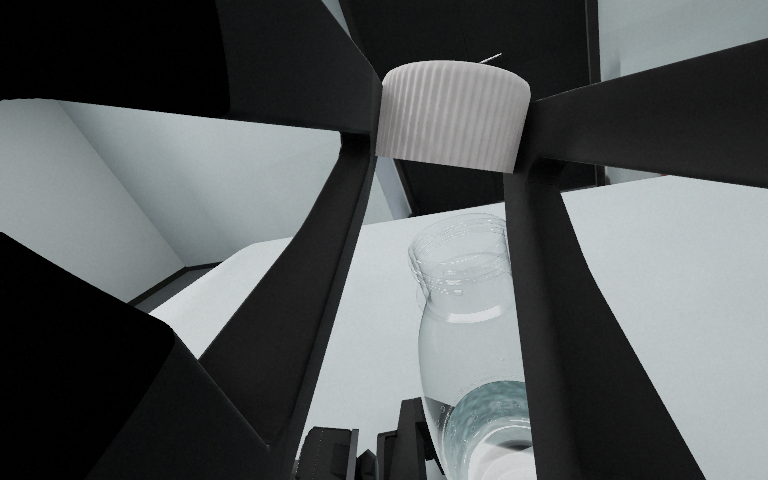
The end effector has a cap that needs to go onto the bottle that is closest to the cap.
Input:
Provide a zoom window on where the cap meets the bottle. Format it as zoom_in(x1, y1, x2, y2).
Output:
zoom_in(260, 10, 580, 330)
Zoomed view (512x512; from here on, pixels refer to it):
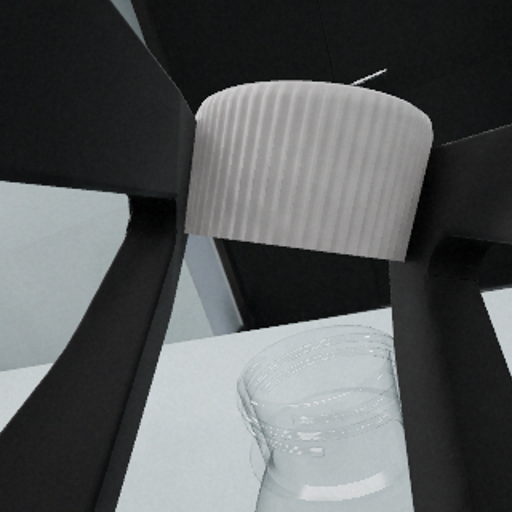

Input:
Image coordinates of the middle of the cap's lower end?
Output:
(288, 246)

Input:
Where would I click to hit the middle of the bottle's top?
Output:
(312, 361)

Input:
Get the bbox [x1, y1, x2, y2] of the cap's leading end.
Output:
[181, 232, 403, 261]

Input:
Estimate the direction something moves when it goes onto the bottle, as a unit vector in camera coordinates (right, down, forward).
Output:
[0.35, 0.85, 0.40]

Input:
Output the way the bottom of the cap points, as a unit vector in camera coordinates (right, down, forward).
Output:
[-0.12, 0.95, 0.28]

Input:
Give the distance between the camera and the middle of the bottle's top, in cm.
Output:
7.9 cm

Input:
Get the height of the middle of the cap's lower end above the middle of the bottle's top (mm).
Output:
20.6 mm

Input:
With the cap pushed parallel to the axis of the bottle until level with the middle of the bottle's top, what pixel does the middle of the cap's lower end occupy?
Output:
(322, 366)

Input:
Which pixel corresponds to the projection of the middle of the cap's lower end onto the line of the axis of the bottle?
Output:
(278, 245)

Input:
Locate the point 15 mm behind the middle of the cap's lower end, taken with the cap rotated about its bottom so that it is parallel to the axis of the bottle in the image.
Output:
(258, 138)

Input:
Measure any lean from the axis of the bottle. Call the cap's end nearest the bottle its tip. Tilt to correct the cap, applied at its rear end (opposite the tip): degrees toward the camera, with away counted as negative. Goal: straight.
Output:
13°

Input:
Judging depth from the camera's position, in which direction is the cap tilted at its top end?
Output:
Away from the camera's position

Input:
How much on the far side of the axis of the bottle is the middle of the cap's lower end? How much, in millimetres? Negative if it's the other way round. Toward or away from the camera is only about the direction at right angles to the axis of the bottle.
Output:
-2.8

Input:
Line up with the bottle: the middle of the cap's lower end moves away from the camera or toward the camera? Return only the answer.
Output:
away

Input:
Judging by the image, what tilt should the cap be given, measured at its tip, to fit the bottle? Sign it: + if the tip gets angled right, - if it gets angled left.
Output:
26°

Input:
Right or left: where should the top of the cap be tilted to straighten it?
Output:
left
